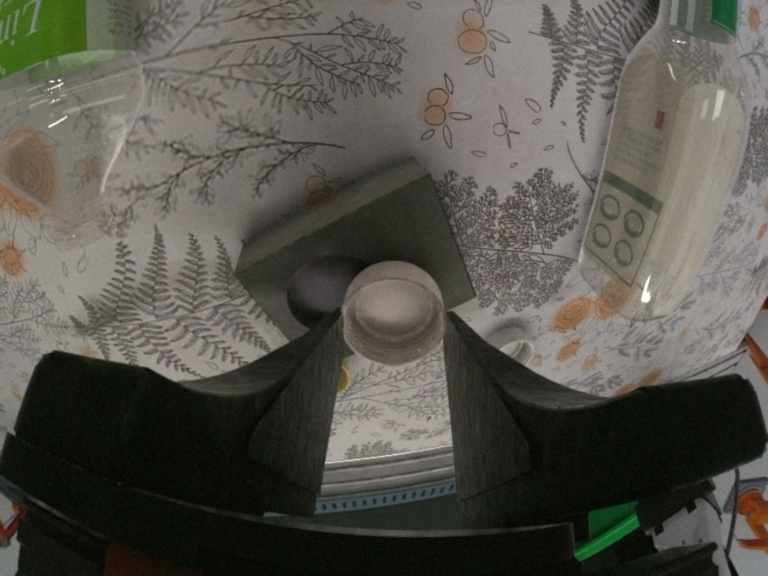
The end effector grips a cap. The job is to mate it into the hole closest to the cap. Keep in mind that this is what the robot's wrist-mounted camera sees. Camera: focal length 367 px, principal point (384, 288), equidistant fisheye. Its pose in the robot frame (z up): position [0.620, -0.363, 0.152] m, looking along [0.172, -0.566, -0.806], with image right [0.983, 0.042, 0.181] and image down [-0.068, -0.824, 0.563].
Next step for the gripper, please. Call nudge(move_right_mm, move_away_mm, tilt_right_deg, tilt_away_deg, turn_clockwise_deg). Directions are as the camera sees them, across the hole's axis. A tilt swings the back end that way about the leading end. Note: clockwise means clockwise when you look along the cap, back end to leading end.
nudge(-23.1, -4.6, 11, 10, 0)
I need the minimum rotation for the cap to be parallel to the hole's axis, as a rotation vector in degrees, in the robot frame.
[7, 13, 0]
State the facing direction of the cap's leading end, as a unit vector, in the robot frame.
[0.22, -0.13, -0.97]
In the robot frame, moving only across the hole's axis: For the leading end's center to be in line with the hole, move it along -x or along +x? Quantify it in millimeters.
-x, 23.5 mm
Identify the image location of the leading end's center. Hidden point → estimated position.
(393, 303)
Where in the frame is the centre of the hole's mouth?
(335, 297)
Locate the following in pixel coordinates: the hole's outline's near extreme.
(323, 256)
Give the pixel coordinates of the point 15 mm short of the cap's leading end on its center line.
(393, 323)
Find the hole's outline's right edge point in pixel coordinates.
(382, 286)
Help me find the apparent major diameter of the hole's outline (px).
97 px
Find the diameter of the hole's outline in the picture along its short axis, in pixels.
78 px
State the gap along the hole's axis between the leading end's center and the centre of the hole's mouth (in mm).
7.4 mm
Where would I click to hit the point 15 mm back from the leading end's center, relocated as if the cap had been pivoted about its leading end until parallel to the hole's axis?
(401, 327)
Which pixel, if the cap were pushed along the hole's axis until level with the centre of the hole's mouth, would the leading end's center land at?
(390, 293)
